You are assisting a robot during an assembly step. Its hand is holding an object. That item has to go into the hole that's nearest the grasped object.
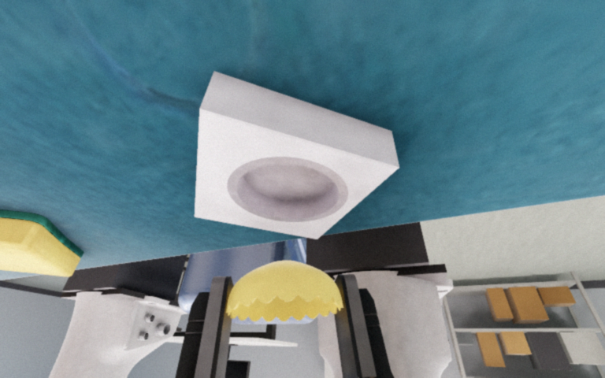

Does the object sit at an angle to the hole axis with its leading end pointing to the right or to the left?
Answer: left
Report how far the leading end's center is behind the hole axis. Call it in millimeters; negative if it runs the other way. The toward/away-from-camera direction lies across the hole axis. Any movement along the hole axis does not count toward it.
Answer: 12.2
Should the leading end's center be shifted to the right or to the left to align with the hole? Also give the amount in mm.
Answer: 0.8 mm left
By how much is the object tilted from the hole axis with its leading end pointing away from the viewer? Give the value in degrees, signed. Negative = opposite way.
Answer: 1
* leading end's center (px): [284, 266]
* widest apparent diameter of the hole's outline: 102 px
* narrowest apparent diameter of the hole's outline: 54 px
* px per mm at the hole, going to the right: 2.1
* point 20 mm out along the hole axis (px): [284, 234]
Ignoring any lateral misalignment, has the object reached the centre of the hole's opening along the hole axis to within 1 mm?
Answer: no
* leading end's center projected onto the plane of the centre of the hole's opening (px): [288, 207]
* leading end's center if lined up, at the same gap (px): [283, 257]
